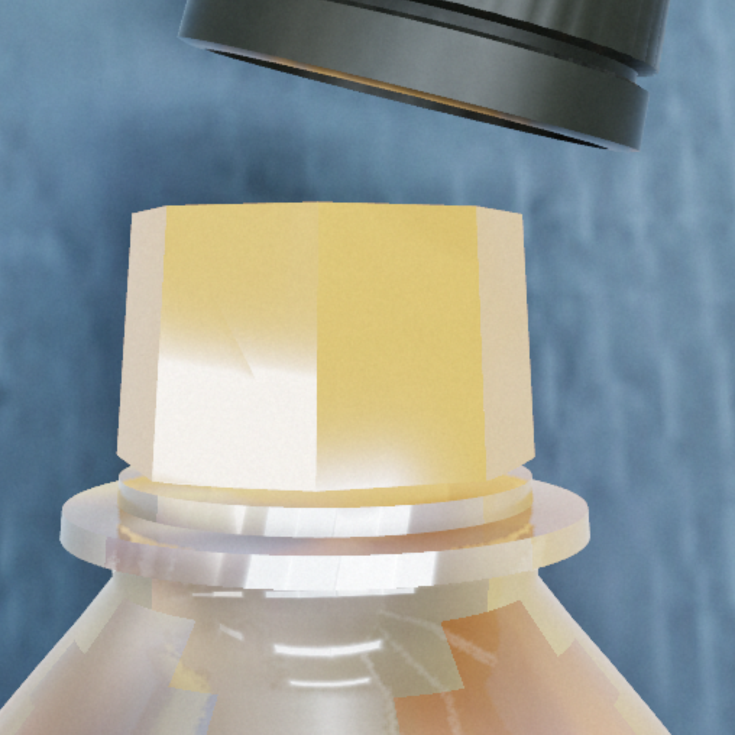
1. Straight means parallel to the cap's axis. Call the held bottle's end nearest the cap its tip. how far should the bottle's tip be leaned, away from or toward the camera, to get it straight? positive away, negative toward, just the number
-7°

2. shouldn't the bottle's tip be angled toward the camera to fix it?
yes

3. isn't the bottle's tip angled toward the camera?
no

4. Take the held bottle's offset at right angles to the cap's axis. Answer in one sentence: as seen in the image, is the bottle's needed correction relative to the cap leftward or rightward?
Its needed correction is rightward.

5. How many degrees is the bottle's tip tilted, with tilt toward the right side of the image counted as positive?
-14°
